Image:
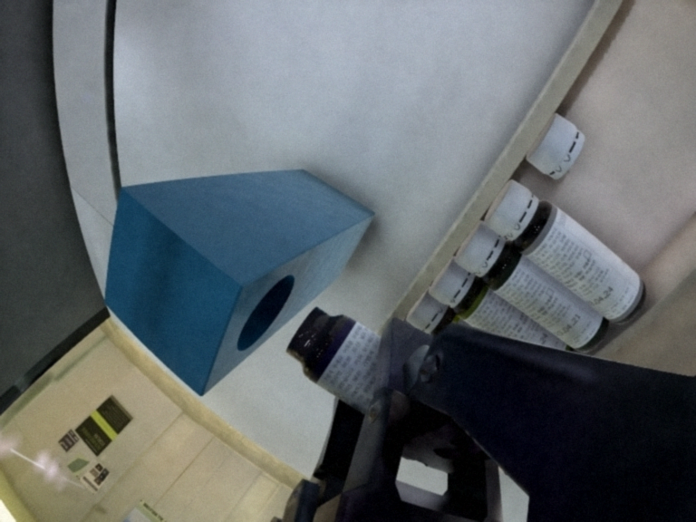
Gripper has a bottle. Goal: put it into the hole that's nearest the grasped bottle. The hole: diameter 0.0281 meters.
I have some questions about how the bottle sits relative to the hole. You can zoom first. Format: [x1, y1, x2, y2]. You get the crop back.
[170, 220, 400, 450]
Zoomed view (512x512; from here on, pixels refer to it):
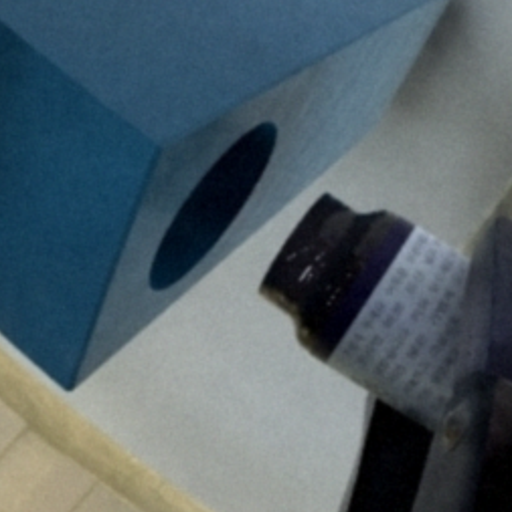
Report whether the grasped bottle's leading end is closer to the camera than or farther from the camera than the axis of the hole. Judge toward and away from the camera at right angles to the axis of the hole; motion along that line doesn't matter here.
farther
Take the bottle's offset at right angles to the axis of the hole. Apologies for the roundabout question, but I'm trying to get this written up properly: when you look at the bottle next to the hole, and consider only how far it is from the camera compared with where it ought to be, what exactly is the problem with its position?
It's too far from the camera
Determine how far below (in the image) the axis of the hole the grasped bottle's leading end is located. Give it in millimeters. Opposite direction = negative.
-2
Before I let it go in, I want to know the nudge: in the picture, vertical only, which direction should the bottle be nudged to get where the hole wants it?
Down
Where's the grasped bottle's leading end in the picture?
(293, 244)
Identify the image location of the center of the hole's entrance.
(215, 207)
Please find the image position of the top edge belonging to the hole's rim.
(275, 125)
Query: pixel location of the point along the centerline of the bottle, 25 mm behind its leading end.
(438, 337)
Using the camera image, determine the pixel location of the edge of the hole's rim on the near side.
(191, 191)
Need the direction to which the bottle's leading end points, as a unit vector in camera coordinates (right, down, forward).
[-0.84, -0.53, 0.11]
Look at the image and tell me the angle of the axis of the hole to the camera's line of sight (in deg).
76.1°
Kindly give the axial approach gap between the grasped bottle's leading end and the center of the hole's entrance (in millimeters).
10 mm
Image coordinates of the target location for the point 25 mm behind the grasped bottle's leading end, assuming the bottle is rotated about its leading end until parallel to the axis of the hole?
(436, 340)
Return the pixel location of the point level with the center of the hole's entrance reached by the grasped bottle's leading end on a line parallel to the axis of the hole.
(237, 204)
